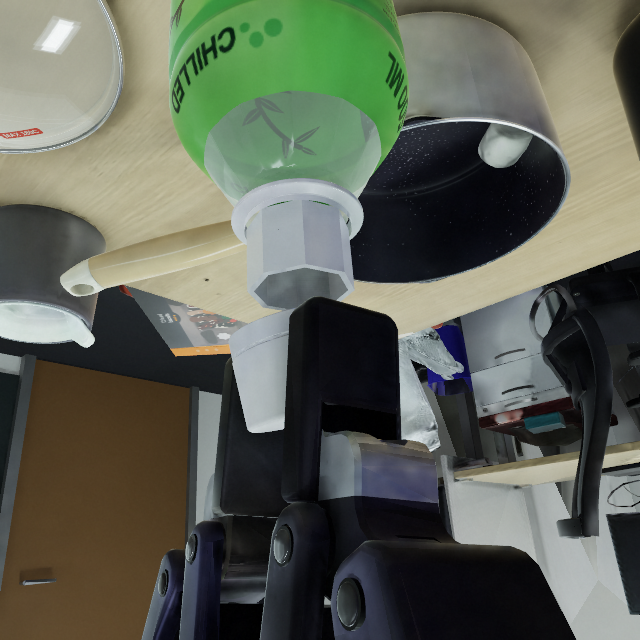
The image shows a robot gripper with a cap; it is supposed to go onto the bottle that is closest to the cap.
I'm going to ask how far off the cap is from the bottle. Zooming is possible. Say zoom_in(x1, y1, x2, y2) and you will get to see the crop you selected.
zoom_in(220, 170, 480, 430)
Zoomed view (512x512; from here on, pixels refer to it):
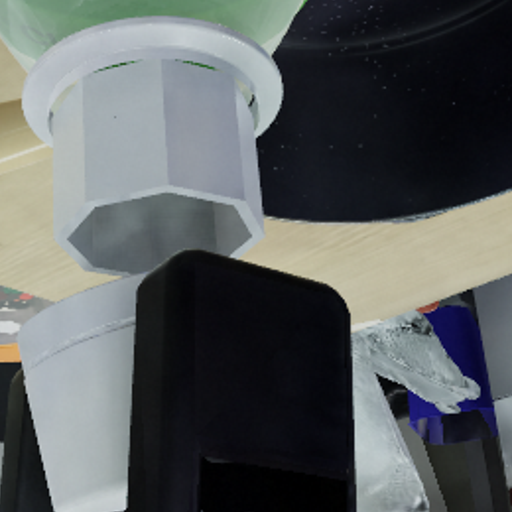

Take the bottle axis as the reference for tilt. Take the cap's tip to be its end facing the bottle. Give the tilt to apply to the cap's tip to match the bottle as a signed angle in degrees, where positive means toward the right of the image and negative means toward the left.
+11°
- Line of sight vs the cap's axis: 75°
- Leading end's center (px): (145, 307)
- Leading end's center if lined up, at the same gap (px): (164, 307)

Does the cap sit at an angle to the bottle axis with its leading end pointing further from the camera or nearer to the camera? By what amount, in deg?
Nearer, 8°

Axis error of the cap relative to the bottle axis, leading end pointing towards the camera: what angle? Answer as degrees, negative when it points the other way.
8
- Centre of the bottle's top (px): (160, 238)
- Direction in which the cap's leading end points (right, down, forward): [-0.25, -0.94, 0.25]
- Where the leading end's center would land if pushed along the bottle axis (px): (141, 238)
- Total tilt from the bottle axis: 13°
